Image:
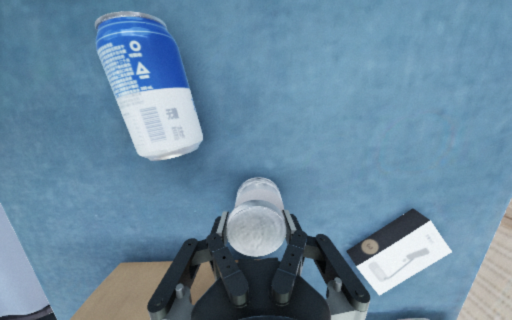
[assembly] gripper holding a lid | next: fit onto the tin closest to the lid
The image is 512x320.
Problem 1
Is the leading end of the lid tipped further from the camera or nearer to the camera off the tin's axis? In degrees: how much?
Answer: 0 deg
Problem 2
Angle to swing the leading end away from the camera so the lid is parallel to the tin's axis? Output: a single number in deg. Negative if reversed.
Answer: 0
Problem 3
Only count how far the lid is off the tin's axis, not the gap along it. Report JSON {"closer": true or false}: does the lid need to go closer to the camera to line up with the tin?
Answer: {"closer": true}
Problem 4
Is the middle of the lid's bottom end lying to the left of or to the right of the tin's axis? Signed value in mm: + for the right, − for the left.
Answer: -4.0
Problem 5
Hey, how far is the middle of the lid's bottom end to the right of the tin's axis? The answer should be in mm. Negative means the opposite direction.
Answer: -4.0
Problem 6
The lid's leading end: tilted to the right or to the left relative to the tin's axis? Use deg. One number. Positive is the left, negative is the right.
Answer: 1
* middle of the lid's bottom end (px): (256, 225)
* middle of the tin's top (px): (259, 211)
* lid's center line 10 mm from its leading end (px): (256, 231)
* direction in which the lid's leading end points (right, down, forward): [-0.03, -0.29, 0.96]
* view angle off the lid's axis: 37 deg
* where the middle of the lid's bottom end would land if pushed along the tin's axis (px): (255, 214)
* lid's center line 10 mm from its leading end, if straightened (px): (256, 231)
